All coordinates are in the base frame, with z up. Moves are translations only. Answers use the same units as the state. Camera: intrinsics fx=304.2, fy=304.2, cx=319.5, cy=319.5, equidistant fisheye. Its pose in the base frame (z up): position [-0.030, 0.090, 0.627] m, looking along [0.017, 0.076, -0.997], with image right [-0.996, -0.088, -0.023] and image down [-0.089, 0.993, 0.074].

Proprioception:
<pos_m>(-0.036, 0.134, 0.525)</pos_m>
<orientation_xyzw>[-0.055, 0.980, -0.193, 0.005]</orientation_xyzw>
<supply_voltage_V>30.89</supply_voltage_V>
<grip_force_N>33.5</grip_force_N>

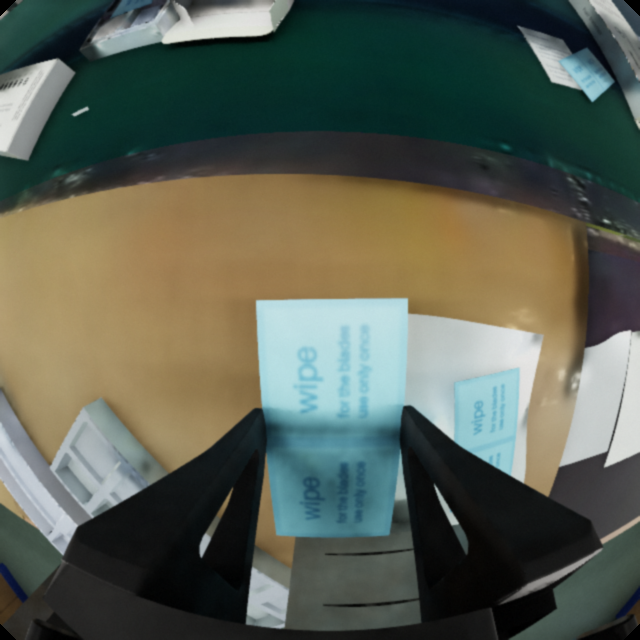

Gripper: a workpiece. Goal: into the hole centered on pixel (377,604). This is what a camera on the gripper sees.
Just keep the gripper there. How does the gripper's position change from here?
(0.000, 0.000, 0.000)
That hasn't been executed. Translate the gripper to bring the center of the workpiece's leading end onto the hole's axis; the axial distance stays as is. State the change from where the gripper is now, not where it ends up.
(-0.021, 0.003, 0.024)
